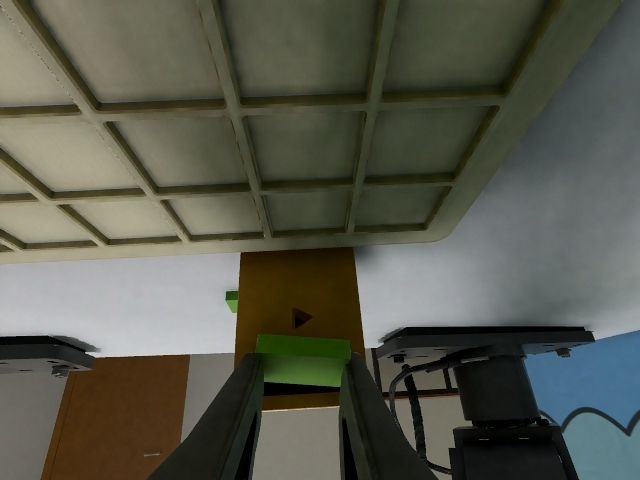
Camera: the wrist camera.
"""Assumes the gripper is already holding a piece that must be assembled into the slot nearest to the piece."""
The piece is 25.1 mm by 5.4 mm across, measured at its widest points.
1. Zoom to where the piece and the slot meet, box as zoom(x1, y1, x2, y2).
zoom(220, 300, 380, 460)
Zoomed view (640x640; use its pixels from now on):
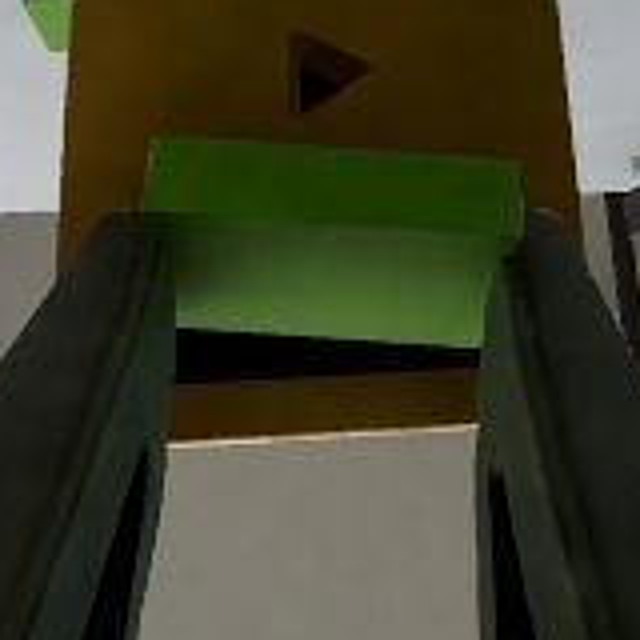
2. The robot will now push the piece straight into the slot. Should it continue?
No. Swing the piece's tail end 4 degrees to the left and 12 degrees toward the bottom of the picture, pivoting on its leading end. Roll it 6 degrees anticlockwise, as seen from its tail end. Then push it straight in.
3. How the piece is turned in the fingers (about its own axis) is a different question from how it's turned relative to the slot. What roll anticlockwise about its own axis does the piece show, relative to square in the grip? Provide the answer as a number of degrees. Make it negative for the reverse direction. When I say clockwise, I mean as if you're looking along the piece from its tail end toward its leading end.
-2
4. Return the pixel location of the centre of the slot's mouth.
[324, 307]
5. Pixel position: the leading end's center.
[328, 304]
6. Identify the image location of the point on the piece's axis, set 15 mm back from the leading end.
[331, 237]
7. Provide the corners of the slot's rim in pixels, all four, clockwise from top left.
[145, 252], [498, 231], [509, 365], [141, 387]
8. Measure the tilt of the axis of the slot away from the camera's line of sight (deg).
6
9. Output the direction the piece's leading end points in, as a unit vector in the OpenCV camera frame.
[-0.06, 0.63, 0.77]
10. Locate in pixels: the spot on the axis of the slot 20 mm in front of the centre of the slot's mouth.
[308, 280]
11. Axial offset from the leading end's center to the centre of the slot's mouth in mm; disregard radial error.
Unclear from nearly end-on: probably 0 to 11 mm. A side view would help.
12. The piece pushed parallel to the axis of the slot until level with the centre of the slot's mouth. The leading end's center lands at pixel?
[331, 309]
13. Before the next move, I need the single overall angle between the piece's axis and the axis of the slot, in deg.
13
